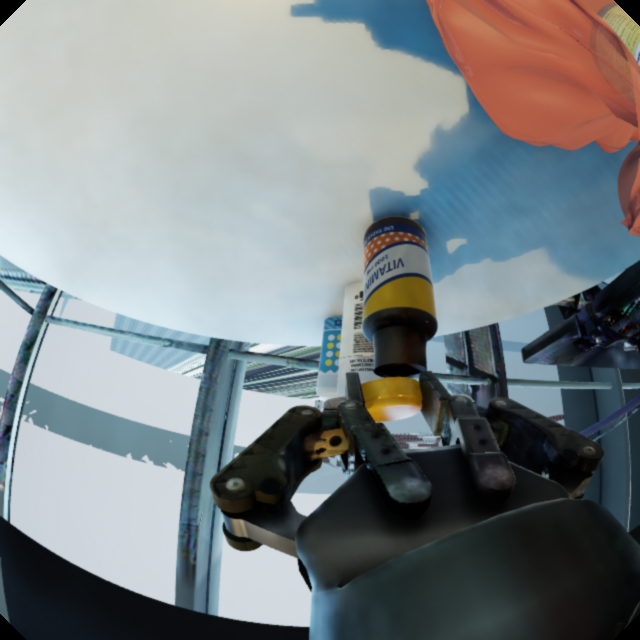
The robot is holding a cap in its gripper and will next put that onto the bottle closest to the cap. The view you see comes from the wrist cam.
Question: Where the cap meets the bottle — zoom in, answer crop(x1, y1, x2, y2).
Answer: crop(320, 320, 460, 460)
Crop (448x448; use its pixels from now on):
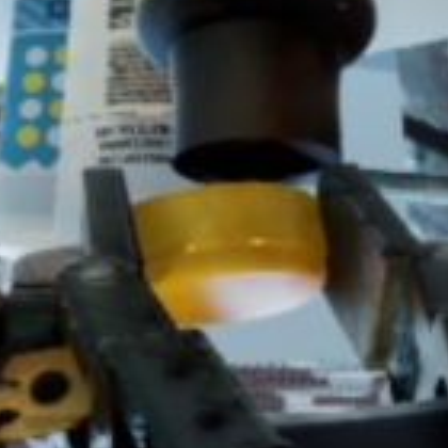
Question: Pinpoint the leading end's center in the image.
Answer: x=213, y=222
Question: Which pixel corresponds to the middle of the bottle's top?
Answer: x=256, y=165
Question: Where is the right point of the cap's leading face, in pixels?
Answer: x=320, y=209
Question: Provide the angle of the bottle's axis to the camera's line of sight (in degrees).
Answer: 73°
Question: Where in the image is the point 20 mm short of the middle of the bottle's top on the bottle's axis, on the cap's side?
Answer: x=254, y=273
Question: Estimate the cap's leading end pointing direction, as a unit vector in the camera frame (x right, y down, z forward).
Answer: [-0.01, -0.84, 0.54]
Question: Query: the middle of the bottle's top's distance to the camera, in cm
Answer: 17.7 cm
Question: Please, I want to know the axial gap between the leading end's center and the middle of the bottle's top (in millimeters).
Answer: 9.6 mm
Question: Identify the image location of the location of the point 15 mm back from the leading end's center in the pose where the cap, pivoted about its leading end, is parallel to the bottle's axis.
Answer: x=210, y=302
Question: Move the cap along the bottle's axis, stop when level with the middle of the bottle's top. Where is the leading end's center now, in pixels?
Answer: x=215, y=173
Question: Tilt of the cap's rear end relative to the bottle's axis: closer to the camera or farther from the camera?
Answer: Closer
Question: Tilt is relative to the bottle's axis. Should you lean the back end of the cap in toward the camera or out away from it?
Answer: away
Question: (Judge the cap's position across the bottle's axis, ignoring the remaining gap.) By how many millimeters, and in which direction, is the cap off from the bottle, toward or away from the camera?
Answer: 4.7 mm away from the camera
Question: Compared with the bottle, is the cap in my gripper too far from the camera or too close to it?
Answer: It's too far from the camera.
